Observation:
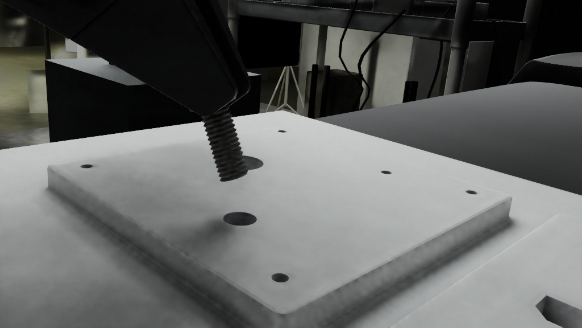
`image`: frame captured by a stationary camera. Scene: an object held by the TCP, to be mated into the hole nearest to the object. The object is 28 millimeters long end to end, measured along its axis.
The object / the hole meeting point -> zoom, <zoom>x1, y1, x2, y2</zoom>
<zoom>130, 60, 320, 250</zoom>
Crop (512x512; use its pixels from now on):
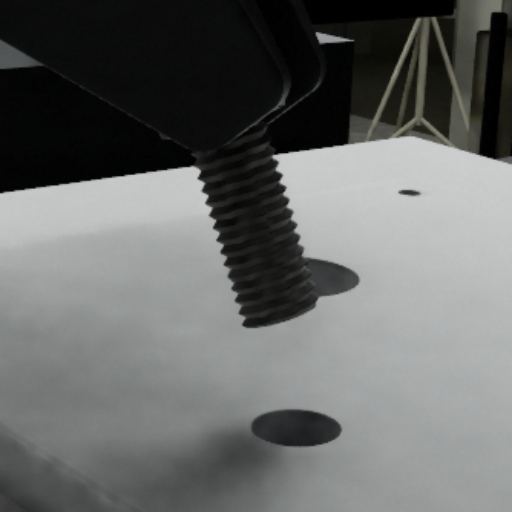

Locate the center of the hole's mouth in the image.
(296, 426)

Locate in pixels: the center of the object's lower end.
(281, 314)

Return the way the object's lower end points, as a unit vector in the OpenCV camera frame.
[0.26, 0.94, 0.20]

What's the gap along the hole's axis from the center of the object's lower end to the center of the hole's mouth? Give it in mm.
10.0 mm

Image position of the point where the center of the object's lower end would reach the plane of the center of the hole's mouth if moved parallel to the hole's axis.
(277, 405)

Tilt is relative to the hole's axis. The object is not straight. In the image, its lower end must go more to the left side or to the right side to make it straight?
left

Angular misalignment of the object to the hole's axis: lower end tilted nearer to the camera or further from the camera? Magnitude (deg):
7° nearer

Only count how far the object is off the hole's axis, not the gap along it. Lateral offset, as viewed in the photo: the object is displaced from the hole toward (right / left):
Left

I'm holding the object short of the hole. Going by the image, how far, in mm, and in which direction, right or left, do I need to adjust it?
2.0 mm, right

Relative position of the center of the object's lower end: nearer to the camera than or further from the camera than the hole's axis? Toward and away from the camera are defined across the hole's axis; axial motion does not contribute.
Further

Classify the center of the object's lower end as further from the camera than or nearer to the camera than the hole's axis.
Further
